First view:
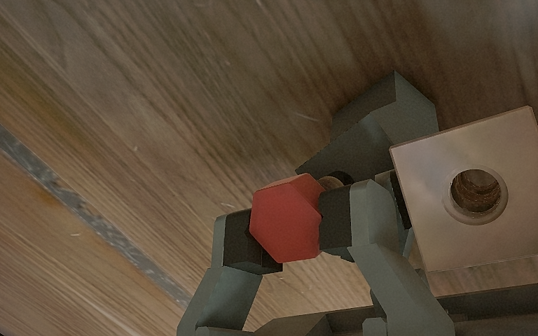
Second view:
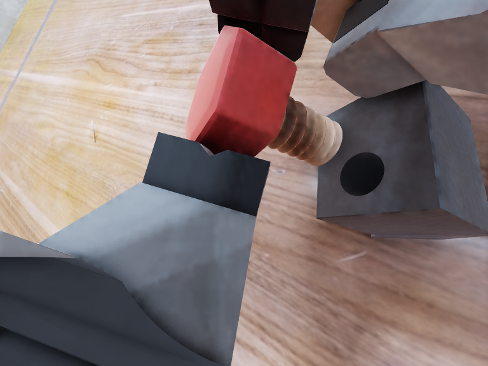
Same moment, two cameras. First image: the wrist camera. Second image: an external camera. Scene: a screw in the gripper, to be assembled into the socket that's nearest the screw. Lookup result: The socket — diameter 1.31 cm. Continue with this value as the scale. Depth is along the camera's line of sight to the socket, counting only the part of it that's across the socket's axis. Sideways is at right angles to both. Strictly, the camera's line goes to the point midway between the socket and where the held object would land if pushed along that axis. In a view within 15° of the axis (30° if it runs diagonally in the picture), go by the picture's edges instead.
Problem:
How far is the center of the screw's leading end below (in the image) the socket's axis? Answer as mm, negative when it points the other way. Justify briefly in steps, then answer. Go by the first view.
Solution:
Leading end at (331, 192), socket at (339, 187)
Gap along the axis ≈ 14.8 mm
Pushed straight in, it lands at (346, 181)
Its miss has a component of 7.4 px toward the top of the picture
Scale that way ≈ 2.55 px/mm
Offset = 7.4 / 2.55 = 2.9 mm
So: -2.9
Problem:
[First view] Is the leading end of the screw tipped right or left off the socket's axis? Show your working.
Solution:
Leading end at (331, 192)
30 mm back along its center line: (289, 220)
If it were straight, that would be at (291, 221)
The difference has a component of 2.5 px left
At about 3.15 px/mm, that's 2.5 / 3.15 = 0.8 mm
Its tail end leans asin(0.8 / 30) = 2° that way, so its leading end points right
So: right
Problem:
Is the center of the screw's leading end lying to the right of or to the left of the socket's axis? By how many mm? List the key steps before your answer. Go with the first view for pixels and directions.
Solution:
Leading end at (331, 192), socket at (339, 187)
Gap along the axis ≈ 14.8 mm
Pushed straight in, it lands at (346, 181)
Its miss has a component of 6.5 px right
Scale that way ≈ 2.56 px/mm
Offset = 6.5 / 2.56 = 2.5 mm
So: 2.5 mm right
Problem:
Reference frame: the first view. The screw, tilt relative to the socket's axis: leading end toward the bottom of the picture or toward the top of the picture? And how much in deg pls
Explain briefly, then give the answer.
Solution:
Leading end at (331, 192)
30 mm back along its center line: (289, 220)
If it were straight, that would be at (291, 221)
The difference has a component of 0.1 px toward the top of the picture
At about 3.22 px/mm, that's 0.1 / 3.22 = 0.0 mm
Its tail end leans asin(0.0 / 30) = 0° that way
So: 0 deg
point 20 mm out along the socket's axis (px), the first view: (318, 203)
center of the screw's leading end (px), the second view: (324, 144)
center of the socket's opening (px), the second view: (360, 173)
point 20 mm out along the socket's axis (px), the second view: (311, 150)
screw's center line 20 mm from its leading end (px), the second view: (262, 115)
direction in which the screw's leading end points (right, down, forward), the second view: [0.85, 0.25, 0.46]
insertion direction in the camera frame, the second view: [0.84, 0.27, 0.47]
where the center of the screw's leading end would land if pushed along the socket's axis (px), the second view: (358, 162)
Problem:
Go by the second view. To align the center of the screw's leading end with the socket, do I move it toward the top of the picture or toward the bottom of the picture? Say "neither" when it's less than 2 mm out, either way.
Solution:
down
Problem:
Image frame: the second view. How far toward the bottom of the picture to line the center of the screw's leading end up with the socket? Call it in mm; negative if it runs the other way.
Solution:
+2.6
